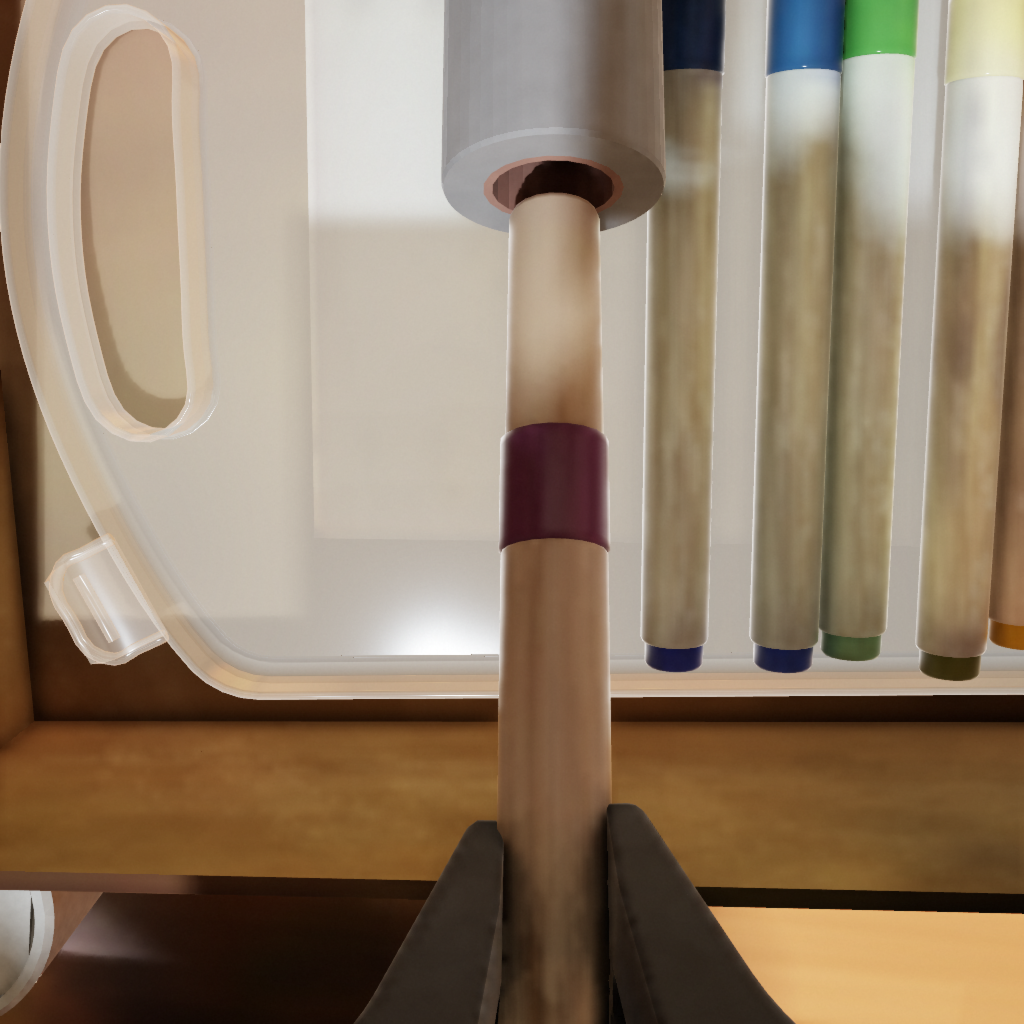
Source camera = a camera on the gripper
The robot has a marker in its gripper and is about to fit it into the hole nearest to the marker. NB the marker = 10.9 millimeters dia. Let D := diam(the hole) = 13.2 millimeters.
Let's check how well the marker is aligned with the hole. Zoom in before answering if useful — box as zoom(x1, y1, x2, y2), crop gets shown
zoom(290, 0, 920, 630)
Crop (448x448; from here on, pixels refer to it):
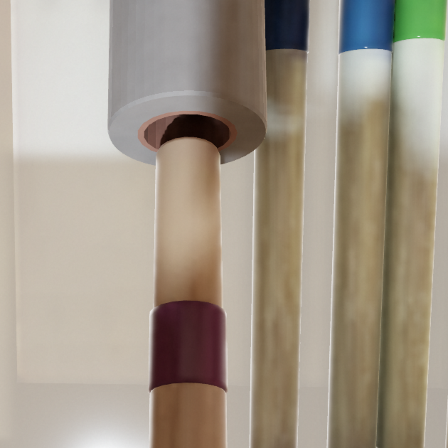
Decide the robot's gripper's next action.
Swing the marker's tail end 6 degrees farther from the camera, pivoting on its leading end. Then slide it straight in.
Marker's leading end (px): x=187, y=152
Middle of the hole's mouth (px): x=187, y=135
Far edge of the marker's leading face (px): x=187, y=169
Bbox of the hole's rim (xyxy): [144, 114, 230, 154]
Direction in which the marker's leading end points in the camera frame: [0.01, -0.95, 0.30]
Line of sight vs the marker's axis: 58 degrees
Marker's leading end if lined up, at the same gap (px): x=187, y=154
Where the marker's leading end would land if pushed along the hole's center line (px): x=187, y=133
